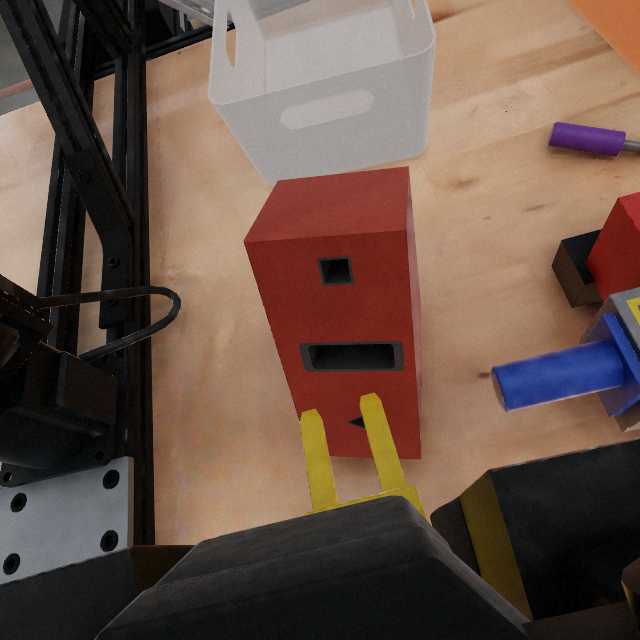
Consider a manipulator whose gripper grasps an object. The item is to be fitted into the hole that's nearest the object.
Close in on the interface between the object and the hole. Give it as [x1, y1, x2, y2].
[220, 300, 460, 540]
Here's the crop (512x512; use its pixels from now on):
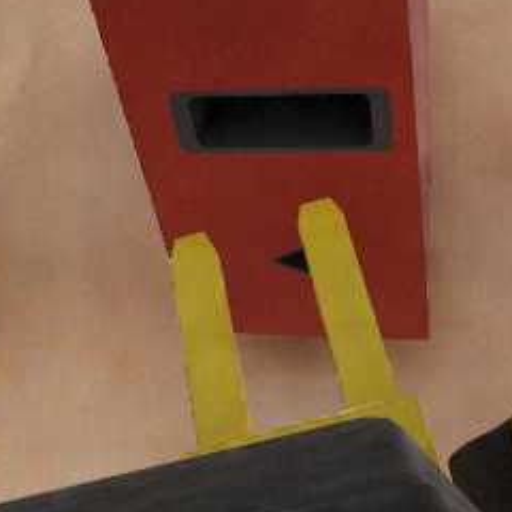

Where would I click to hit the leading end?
[252, 220]

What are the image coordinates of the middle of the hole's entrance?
[280, 121]

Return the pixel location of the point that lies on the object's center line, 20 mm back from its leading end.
[280, 342]

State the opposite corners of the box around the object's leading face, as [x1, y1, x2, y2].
[171, 193, 333, 246]

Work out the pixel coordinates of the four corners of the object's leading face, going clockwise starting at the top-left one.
[171, 237], [331, 193], [333, 203], [175, 246]

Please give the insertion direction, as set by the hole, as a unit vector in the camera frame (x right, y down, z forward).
[0.16, -0.63, 0.76]

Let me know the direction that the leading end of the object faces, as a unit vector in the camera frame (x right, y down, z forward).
[-0.16, -0.70, 0.70]

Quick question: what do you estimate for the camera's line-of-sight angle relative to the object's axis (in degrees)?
56

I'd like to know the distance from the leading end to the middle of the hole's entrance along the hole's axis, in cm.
2.7

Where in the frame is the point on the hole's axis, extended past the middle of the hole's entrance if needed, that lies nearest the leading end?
[260, 246]

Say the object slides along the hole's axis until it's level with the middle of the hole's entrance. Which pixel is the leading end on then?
[273, 96]

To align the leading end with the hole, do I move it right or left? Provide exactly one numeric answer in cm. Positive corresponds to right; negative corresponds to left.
0.2

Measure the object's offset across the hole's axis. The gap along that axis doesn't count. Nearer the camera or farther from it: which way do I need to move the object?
Farther from it.

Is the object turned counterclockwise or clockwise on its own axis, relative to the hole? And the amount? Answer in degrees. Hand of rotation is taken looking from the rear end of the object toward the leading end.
3° counterclockwise

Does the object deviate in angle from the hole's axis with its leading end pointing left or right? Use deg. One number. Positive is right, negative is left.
-19

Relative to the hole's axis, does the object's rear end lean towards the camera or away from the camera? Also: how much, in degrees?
4° away

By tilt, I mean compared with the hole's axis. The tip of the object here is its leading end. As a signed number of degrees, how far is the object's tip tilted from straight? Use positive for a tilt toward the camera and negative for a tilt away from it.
+4°

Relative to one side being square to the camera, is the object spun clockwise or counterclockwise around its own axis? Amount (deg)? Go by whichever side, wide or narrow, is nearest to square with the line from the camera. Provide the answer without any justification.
4° counterclockwise
